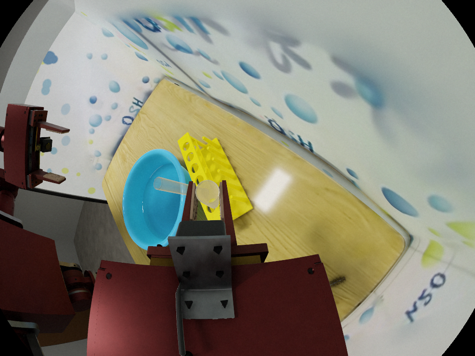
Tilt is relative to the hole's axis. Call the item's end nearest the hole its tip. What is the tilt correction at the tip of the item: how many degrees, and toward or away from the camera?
31.4° toward the camera
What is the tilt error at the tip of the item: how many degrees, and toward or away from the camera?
31.4° away from the camera
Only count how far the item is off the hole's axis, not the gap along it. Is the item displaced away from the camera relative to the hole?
No
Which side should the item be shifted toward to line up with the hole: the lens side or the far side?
the far side
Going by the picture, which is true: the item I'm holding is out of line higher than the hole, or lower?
higher
